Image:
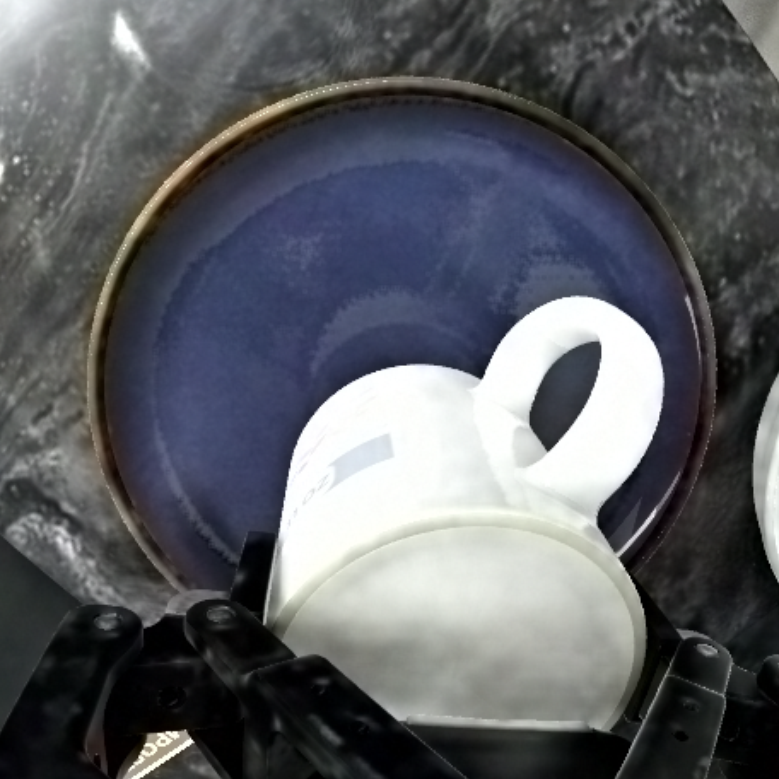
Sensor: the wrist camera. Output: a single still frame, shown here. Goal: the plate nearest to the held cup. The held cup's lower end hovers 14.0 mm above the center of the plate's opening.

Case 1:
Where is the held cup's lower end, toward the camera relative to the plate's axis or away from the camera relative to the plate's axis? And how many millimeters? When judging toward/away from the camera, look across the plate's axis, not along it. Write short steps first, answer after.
Leading end at (416, 486), plate at (411, 422)
Gap along the axis ≈ 14.0 mm
Pushed straight in, it lands at (412, 468)
Its miss has a component of 44.9 px away from the camera
Scale that way ≈ 2.76 px/mm
Offset = 44.9 / 2.76 = 16.3 mm
Final answer: Away, 16.3 mm

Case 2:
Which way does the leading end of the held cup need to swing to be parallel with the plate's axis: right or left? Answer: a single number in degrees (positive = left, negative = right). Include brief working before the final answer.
Leading end at (416, 486)
50 mm back along its center line: (434, 570)
If it were straight, that would be at (430, 571)
The difference has a component of 3.8 px right
At about 3.9 px/mm, that's 3.8 / 3.9 = 1.0 mm
Its back end leans asin(1.0 / 50) = 1° that way, so its leading end points left
Final answer: -1

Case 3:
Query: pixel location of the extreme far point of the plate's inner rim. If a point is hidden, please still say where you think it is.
(455, 667)

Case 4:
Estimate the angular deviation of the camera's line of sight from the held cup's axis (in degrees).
26°
